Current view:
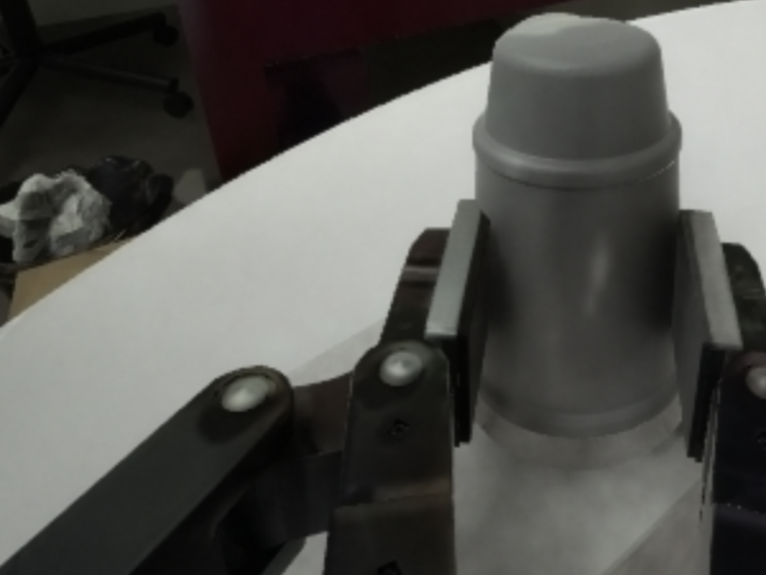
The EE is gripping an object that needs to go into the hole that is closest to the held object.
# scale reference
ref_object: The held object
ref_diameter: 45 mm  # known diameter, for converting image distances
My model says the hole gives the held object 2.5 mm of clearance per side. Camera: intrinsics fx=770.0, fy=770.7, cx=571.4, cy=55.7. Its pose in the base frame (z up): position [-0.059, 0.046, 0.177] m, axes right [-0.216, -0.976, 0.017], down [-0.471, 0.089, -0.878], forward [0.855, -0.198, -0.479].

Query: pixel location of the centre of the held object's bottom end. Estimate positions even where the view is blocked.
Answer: (577, 356)
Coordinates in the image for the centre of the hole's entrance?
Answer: (576, 357)
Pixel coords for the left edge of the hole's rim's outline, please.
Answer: (458, 353)
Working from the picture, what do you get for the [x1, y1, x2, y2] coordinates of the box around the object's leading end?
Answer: [466, 288, 688, 444]
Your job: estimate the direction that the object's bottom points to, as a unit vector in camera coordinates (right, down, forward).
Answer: [-0.01, 0.94, 0.33]
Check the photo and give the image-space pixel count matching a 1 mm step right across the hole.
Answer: 4.7
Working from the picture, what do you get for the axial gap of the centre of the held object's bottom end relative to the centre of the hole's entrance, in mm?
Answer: 6 mm
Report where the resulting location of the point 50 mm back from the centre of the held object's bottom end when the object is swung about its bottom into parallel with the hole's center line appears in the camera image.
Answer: (583, 154)
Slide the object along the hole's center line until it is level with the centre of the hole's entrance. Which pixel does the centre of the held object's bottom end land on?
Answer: (576, 374)
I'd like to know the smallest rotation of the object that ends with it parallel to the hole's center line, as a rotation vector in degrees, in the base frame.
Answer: [-2, -9, 0]
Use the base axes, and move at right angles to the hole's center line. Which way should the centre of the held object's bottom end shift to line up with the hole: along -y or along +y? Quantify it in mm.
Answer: -y, 1 mm
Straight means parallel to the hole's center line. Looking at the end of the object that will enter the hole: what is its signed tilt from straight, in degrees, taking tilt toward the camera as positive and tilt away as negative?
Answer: 9°
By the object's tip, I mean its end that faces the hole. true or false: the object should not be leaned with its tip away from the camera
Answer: false
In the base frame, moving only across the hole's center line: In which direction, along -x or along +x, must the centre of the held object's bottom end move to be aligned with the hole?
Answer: +x
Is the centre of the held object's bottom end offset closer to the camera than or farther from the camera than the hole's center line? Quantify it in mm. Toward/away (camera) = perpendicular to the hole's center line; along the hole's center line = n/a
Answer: Closer, 4 mm
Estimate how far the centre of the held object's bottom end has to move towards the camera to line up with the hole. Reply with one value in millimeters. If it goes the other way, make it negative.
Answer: -4
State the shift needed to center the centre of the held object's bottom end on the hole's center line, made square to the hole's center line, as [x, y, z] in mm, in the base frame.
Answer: [4.0, -1.0, 0.0]
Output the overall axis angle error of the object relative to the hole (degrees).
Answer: 9°
